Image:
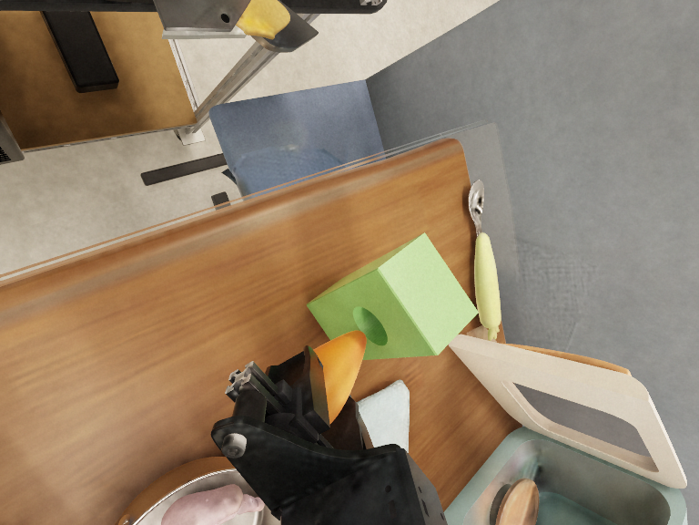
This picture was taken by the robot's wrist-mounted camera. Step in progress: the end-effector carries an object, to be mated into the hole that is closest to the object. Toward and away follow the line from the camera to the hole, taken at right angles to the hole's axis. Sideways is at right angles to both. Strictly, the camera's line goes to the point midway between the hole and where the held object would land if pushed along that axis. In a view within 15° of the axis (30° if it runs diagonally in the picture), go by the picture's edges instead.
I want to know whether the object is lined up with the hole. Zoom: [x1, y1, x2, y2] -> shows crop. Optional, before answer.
[300, 280, 410, 390]
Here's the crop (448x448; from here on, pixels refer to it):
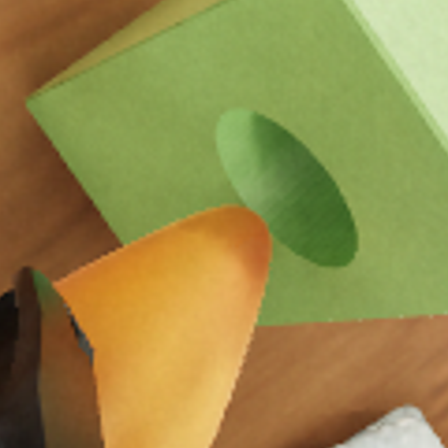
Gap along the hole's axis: 4.0 mm
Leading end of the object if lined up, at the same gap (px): (262, 207)
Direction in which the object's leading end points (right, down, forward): [0.62, -0.60, 0.51]
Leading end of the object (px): (257, 216)
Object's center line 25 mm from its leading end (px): (132, 358)
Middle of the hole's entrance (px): (284, 189)
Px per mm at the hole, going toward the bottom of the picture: 7.8
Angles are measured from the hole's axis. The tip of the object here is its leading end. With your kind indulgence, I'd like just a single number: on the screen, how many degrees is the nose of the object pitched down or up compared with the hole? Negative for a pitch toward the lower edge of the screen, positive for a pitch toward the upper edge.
+8°
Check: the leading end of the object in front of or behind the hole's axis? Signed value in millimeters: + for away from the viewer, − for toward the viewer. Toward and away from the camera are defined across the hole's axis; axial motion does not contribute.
3.0
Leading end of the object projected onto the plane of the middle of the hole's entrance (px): (278, 198)
